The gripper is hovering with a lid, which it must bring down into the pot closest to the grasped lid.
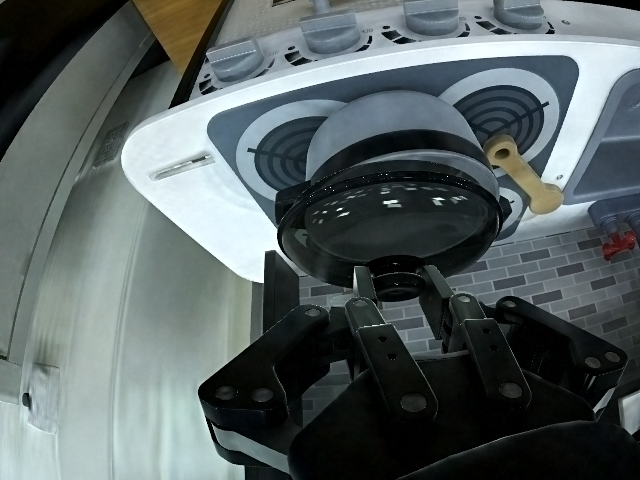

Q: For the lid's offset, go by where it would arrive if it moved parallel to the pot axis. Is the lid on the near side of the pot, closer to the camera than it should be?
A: Yes

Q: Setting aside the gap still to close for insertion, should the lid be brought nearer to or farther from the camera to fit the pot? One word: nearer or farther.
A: farther

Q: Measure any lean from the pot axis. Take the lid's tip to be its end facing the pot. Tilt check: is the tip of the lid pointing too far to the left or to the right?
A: right

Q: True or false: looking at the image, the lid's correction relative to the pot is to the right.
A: True
